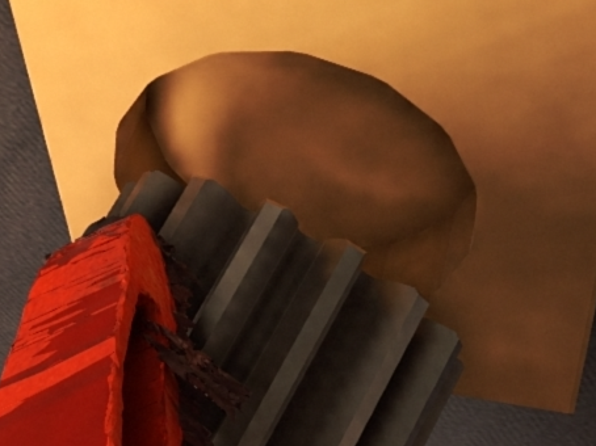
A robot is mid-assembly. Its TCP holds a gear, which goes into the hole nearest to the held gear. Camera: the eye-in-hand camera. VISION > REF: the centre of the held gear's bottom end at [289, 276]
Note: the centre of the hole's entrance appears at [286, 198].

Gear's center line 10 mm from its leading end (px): [247, 351]
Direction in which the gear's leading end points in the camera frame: [0.51, -0.83, 0.23]
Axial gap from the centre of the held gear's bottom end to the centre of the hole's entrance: 11.3 mm
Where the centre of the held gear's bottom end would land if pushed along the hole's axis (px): [310, 207]
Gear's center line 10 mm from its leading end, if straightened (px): [268, 343]
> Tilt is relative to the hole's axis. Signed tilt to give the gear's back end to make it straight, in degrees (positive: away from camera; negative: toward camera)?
-24°
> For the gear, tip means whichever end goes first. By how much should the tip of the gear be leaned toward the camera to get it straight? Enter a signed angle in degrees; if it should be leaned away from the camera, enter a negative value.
-24°
